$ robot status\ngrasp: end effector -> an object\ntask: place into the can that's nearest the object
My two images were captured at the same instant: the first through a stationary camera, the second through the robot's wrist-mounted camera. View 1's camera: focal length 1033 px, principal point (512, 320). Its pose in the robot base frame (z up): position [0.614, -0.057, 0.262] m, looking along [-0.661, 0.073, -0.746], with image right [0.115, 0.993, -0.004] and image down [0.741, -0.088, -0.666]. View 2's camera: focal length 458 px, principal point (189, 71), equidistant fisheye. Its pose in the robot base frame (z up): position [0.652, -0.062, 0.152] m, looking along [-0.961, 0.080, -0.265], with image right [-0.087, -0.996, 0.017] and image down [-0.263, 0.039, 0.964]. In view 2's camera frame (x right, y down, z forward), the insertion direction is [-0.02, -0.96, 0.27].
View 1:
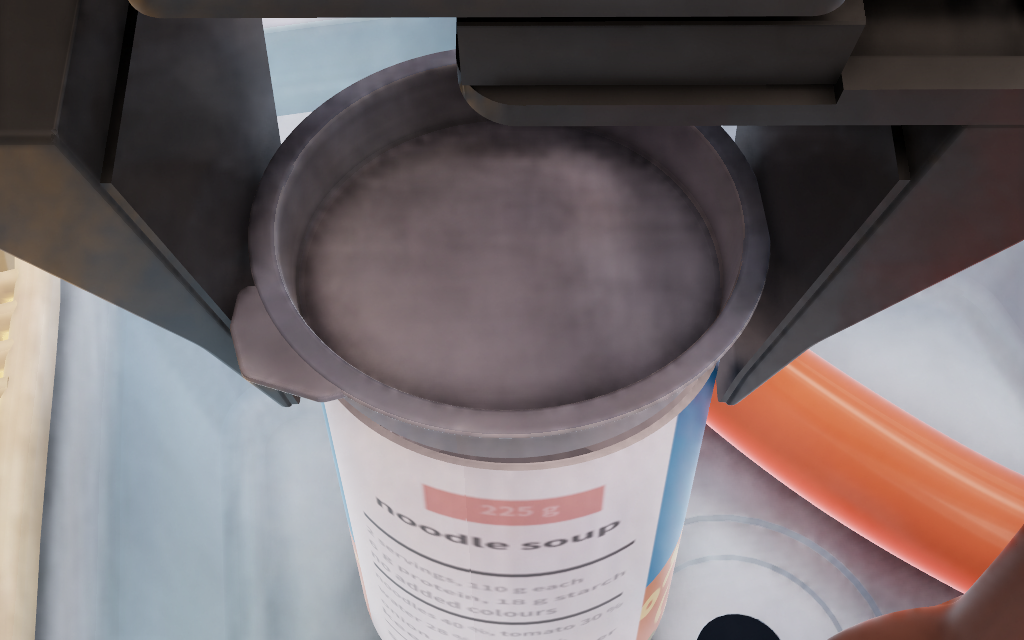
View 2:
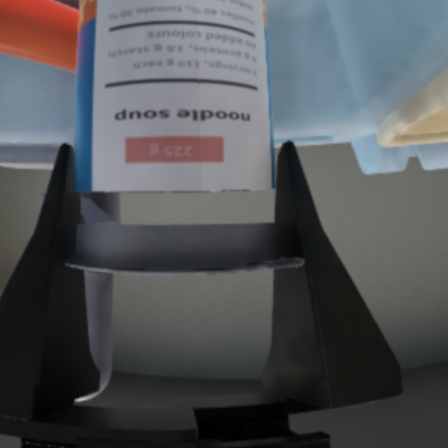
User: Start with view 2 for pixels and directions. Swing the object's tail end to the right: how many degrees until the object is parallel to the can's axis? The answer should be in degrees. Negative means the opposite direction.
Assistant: 0
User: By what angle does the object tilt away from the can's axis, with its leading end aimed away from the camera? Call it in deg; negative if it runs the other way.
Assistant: 5
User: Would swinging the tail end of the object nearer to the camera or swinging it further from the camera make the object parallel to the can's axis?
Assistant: Further
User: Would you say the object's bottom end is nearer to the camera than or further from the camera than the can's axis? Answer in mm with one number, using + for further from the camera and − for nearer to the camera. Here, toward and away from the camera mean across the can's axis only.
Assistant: -5.1
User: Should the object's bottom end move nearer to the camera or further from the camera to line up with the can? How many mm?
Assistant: Further, 5.1 mm
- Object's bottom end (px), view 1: (509, 269)
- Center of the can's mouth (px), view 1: (515, 294)
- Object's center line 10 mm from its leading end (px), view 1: (509, 219)
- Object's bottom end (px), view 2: (177, 226)
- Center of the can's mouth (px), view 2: (174, 191)
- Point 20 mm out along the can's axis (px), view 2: (175, 255)
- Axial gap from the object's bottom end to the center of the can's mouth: 10.4 mm
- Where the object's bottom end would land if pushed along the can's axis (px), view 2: (176, 191)
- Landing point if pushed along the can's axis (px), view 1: (510, 319)
